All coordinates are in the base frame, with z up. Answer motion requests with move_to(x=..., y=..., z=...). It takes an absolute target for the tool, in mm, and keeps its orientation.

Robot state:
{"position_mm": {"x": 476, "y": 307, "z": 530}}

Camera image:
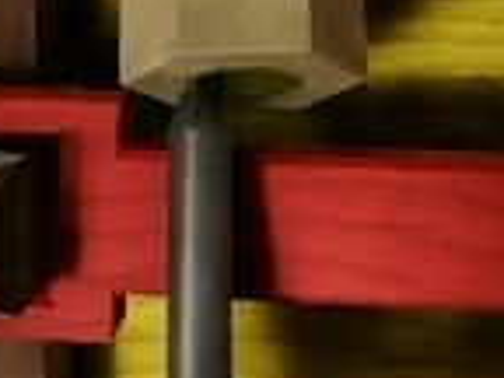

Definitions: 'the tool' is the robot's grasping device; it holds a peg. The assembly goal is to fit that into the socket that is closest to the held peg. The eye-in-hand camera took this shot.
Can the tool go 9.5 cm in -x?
move_to(x=381, y=307, z=530)
